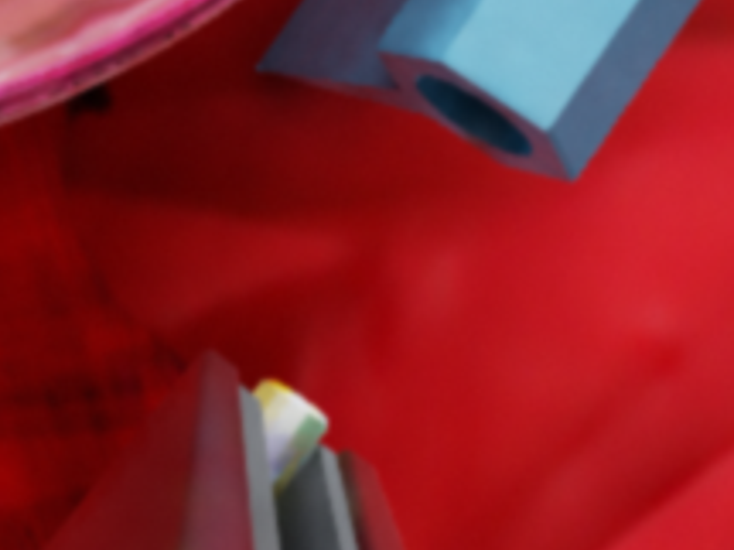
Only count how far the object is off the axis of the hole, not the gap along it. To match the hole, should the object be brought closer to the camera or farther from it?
Closer
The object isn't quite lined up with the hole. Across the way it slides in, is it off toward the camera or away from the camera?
away
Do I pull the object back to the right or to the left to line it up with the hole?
left
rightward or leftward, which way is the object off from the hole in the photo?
rightward
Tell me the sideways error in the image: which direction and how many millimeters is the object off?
Right, 1.6 mm
